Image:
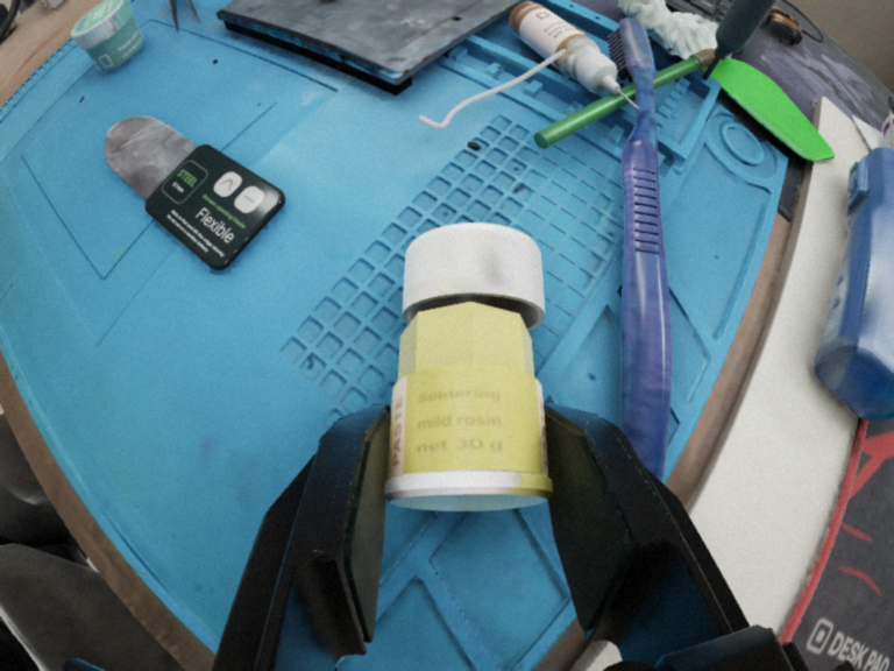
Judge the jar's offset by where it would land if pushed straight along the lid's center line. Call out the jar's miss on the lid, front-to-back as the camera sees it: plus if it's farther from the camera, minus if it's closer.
-2.5 mm
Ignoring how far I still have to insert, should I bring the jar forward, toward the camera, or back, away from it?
I should bring it back.
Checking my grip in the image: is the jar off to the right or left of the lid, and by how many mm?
Left, 1.8 mm
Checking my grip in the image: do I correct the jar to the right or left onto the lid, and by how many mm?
Right, 1.8 mm
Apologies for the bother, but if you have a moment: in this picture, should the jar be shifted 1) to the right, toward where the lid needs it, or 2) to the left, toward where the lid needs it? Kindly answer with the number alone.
1
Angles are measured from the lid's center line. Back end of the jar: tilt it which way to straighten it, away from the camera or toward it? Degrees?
Away from the camera, 12°
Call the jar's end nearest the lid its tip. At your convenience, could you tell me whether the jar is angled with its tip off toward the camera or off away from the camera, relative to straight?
Away
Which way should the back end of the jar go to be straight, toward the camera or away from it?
Away from the camera, by 12°.
